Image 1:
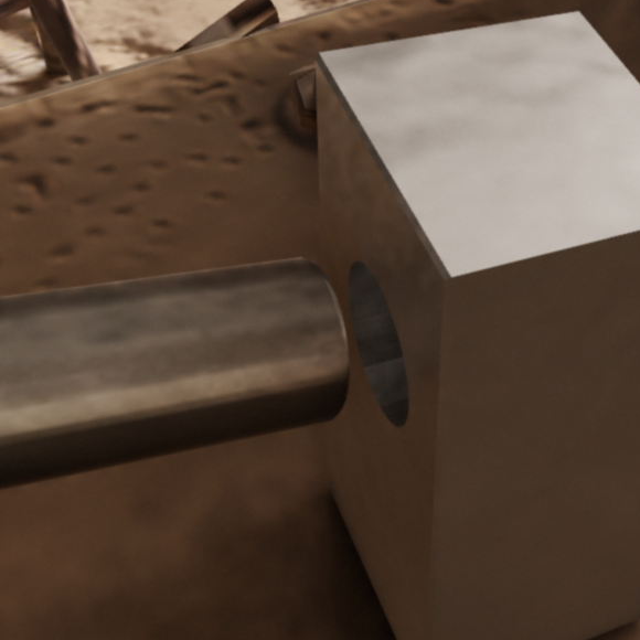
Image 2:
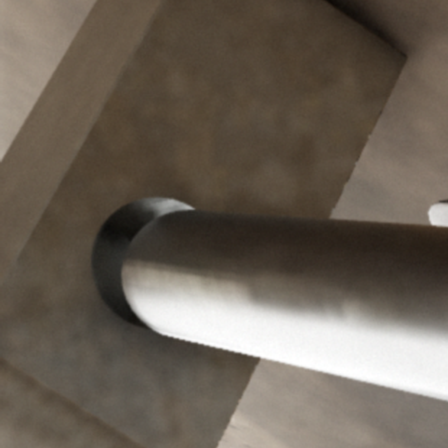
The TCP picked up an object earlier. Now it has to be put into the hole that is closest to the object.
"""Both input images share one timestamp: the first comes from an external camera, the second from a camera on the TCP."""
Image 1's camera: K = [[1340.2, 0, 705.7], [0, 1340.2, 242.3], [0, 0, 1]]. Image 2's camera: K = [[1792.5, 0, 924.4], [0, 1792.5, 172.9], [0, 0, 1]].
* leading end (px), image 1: [318, 338]
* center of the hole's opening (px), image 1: [377, 344]
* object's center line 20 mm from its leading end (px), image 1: [145, 368]
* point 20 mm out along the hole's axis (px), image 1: [210, 389]
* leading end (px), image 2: [188, 273]
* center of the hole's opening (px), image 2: [160, 263]
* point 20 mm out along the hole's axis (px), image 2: [217, 252]
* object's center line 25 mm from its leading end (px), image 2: [246, 282]
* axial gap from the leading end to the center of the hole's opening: 6.6 mm
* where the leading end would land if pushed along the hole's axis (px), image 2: [169, 276]
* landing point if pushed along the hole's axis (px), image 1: [370, 325]

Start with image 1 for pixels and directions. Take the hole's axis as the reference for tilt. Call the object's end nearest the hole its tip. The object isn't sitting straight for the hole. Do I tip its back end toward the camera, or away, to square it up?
Away

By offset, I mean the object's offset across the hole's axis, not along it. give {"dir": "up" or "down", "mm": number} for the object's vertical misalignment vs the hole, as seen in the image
{"dir": "up", "mm": 2.5}

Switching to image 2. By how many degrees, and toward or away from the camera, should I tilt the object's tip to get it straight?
7 degrees, toward the camera.

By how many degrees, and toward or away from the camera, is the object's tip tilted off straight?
7 degrees, away from the camera.
